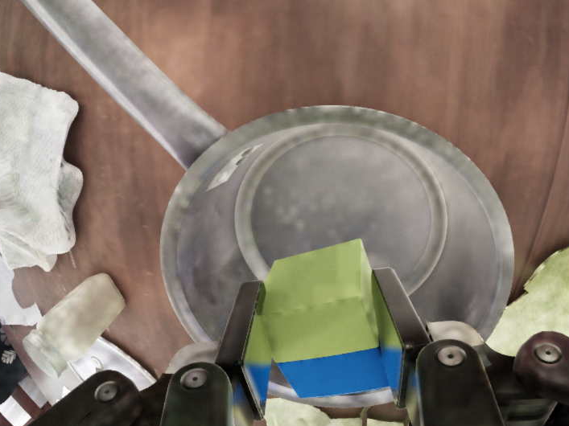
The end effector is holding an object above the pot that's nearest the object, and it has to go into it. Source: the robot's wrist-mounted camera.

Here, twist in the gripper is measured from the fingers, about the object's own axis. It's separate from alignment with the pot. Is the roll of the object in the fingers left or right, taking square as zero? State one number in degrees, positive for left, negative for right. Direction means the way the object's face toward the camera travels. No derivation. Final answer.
15

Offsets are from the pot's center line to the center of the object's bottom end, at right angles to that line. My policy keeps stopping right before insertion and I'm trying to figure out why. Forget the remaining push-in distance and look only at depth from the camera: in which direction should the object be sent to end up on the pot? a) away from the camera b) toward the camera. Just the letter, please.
a

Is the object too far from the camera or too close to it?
Too close to the camera, by 10.5 mm.

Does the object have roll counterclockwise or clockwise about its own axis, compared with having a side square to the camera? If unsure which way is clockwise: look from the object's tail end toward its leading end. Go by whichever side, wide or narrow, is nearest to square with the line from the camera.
Counterclockwise

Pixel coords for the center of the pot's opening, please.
(331, 304)

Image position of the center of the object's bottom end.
(334, 295)

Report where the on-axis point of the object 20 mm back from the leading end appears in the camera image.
(329, 331)

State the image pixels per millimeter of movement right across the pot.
2.5

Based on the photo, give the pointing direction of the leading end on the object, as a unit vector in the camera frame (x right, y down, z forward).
[0.11, -0.35, 0.93]

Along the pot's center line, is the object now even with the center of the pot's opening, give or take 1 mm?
No

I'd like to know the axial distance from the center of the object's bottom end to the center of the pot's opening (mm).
7.2

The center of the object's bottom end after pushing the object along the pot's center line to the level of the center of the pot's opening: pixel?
(336, 284)
